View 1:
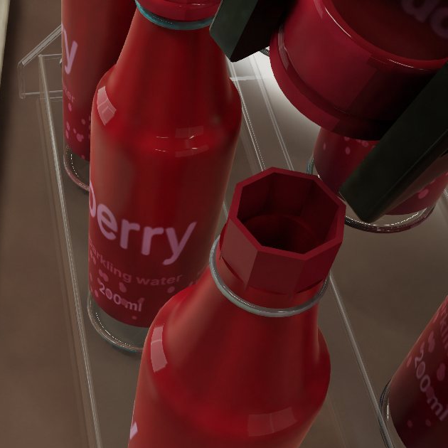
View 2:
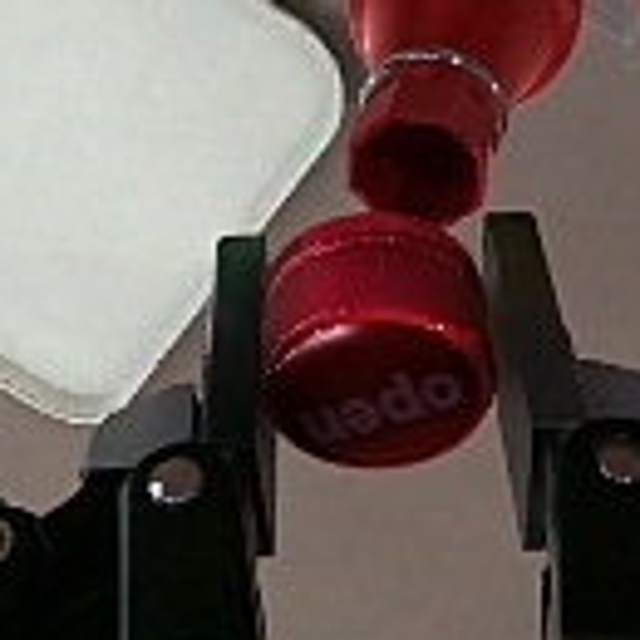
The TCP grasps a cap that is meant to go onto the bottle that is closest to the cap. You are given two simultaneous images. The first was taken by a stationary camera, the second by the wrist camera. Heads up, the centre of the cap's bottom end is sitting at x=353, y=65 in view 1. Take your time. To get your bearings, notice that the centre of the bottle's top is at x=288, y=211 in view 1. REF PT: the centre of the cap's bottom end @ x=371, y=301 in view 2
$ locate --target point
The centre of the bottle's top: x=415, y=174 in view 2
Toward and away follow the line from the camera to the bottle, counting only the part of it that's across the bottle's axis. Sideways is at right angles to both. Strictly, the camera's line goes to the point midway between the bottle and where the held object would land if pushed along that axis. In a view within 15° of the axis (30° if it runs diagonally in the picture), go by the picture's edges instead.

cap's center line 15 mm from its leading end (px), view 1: x=397, y=3
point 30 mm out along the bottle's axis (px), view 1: x=325, y=102
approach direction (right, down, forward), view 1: [-0.01, 0.56, 0.83]
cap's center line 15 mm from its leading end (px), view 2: x=376, y=384
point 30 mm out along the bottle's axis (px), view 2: x=381, y=295
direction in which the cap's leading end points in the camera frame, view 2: [0.02, -0.58, 0.82]
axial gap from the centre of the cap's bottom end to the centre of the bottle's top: 36 mm
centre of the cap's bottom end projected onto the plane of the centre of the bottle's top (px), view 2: x=415, y=152
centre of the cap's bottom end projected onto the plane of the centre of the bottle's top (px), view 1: x=303, y=203

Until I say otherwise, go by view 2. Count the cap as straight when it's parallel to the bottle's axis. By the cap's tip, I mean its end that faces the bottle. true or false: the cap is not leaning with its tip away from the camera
false

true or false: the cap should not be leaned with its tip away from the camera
true

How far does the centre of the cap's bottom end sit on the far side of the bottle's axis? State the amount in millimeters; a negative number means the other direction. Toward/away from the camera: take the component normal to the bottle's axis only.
-4

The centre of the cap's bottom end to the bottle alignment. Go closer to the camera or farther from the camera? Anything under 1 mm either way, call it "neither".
farther

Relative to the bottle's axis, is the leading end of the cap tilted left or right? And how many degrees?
left, 13°

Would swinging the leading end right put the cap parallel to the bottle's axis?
yes

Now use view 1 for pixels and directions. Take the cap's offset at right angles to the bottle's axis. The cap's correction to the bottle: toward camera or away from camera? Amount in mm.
Toward camera, 3 mm.

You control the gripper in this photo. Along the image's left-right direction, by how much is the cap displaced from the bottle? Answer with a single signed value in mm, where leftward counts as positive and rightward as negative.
-2 mm

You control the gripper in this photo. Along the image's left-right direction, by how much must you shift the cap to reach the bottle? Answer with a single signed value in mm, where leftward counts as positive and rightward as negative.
+2 mm
